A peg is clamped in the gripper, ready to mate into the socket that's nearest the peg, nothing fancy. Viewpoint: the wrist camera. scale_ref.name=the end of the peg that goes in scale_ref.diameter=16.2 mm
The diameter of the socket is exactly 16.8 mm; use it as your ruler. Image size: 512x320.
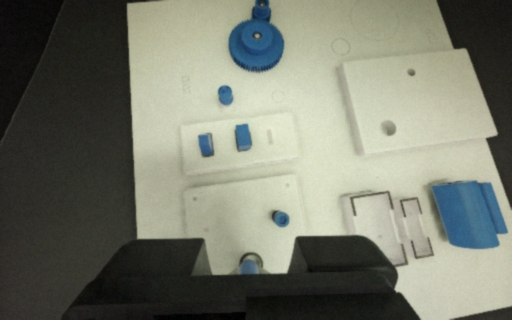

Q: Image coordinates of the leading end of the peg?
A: (248, 269)
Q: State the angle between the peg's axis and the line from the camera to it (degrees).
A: 19°
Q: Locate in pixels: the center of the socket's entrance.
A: (251, 265)
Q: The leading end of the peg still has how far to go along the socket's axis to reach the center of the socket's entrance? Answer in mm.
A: Hard to tell at this size: probably 5 to 26 mm. A closer look would settle it.
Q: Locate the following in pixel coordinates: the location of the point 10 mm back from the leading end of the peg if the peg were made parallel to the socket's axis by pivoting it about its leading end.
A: (248, 273)
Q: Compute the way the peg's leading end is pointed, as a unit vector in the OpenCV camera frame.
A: [-0.04, 0.18, 0.98]
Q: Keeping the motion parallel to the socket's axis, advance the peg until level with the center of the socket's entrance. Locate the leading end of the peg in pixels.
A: (248, 264)
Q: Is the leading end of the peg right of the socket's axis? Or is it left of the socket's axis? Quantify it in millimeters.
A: left, 2.6 mm
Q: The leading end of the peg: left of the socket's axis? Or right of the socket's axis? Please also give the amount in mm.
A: left, 2.6 mm
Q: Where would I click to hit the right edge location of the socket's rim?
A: (260, 264)
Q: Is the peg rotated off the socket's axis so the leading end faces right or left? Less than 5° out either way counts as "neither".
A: neither
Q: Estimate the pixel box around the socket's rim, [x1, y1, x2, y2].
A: [241, 254, 260, 275]
